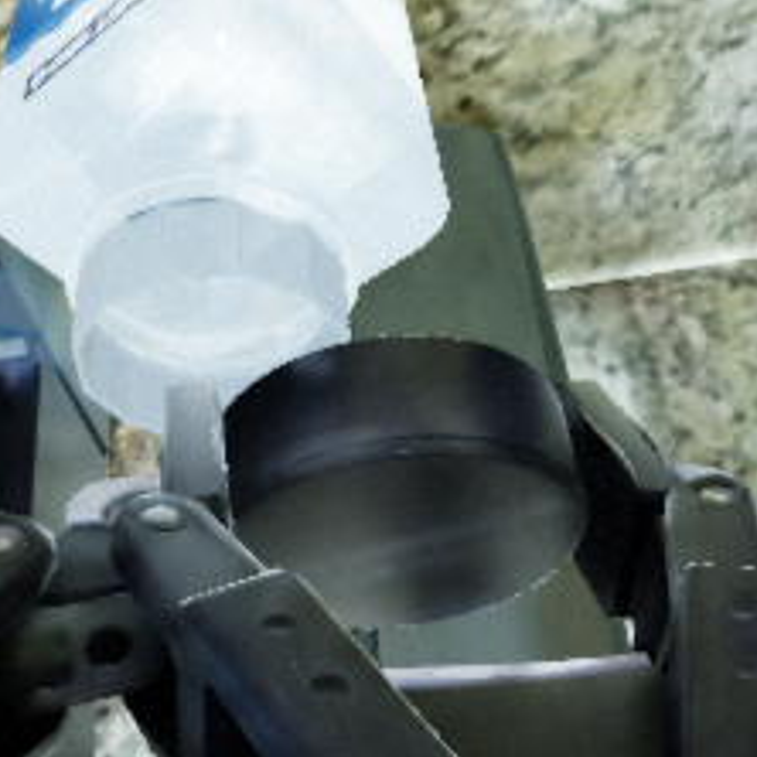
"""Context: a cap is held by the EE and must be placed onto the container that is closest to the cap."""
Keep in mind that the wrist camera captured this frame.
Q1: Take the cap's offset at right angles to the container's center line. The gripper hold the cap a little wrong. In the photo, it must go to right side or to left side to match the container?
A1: Left side
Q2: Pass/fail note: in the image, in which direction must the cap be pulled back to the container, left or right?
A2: Left
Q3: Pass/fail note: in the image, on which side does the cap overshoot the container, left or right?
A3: Right
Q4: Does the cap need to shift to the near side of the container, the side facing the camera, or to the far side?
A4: far
